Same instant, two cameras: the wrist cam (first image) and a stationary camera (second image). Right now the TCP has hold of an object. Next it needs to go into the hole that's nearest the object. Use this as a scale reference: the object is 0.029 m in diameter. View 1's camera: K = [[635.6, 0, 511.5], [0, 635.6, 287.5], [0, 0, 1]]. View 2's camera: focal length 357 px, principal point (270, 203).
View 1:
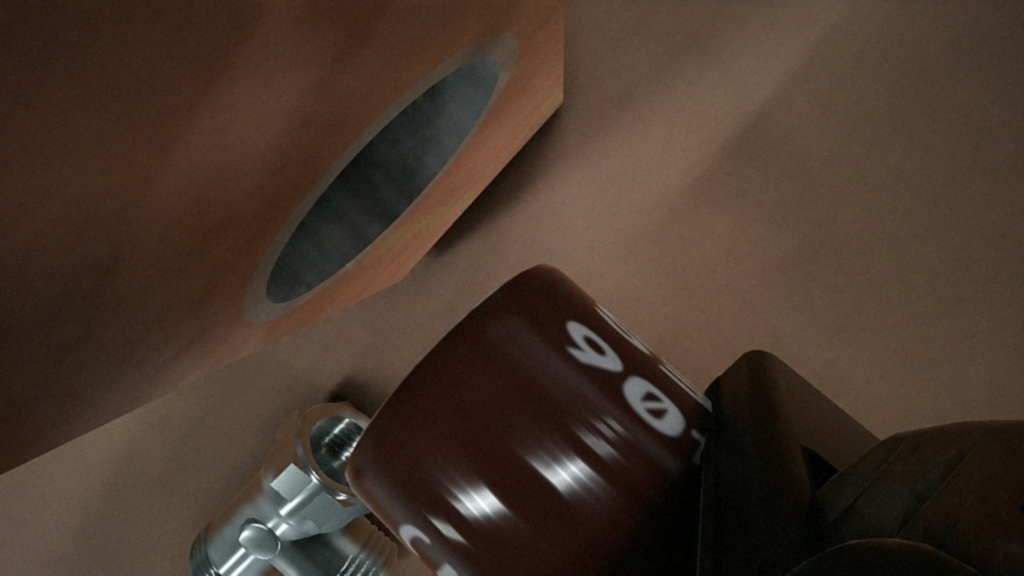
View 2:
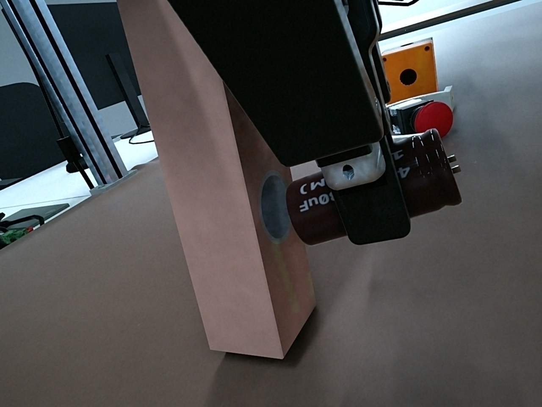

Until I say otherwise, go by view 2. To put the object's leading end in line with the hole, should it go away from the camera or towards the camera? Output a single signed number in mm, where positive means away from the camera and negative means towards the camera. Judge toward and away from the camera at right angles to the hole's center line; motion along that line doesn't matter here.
8.7

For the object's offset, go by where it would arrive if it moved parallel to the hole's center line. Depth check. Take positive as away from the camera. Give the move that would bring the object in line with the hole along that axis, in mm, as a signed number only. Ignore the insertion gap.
+8.7

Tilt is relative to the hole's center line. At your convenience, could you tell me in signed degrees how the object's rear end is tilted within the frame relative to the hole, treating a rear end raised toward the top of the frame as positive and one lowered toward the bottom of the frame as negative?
+12.7°

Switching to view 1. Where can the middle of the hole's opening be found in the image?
(390, 186)

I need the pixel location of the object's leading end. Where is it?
(451, 367)

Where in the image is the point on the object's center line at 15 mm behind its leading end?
(563, 474)

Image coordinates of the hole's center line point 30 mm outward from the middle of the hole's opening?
(621, 402)

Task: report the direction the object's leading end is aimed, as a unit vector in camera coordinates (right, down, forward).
[-0.73, -0.65, 0.19]

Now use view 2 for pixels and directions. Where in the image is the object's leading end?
(301, 214)

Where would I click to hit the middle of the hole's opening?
(276, 206)

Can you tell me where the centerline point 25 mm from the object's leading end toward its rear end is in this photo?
(356, 195)

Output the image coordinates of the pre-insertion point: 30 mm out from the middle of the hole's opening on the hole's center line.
(338, 201)

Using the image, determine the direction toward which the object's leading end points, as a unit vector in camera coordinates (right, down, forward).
[-0.84, 0.30, 0.45]

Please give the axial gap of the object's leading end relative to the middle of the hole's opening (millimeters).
16.0

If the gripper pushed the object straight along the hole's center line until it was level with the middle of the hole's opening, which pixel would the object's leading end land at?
(268, 216)

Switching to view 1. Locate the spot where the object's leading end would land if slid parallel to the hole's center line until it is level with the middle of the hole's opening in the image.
(332, 257)

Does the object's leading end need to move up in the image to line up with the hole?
Yes

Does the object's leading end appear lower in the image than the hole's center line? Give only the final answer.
Yes
